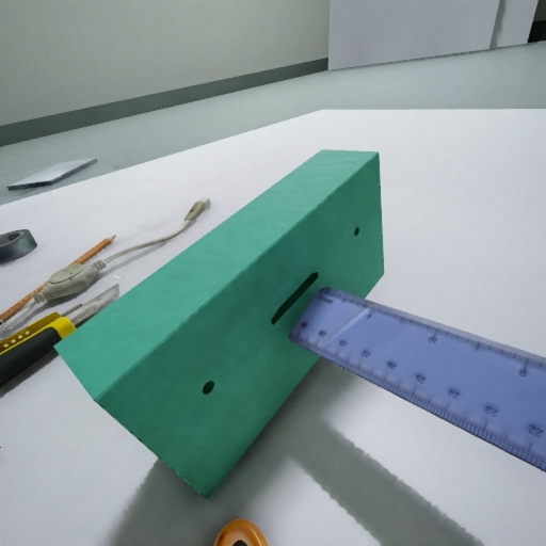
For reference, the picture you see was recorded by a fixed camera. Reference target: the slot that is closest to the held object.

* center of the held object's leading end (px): x=303, y=311
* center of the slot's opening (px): x=295, y=295
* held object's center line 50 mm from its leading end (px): x=410, y=355
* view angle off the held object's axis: 54°
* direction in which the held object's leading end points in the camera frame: [-0.69, -0.23, 0.68]
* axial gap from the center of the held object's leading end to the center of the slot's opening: 0.21 cm
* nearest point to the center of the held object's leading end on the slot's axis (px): x=299, y=297
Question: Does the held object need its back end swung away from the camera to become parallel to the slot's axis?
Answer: yes
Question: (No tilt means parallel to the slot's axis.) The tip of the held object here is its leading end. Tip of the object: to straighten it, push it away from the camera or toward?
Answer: Toward
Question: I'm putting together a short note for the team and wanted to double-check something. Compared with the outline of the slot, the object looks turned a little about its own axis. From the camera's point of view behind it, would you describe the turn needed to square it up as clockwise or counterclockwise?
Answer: Clockwise
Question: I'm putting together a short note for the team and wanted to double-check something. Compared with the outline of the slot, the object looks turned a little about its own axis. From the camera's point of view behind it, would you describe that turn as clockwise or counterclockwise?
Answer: Counterclockwise
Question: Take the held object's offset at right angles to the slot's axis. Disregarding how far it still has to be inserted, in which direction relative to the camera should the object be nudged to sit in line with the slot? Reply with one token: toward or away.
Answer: toward
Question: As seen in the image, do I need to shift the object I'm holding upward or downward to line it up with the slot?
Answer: upward
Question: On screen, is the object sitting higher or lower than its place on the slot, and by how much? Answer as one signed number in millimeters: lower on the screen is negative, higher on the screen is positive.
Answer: -5.0 mm
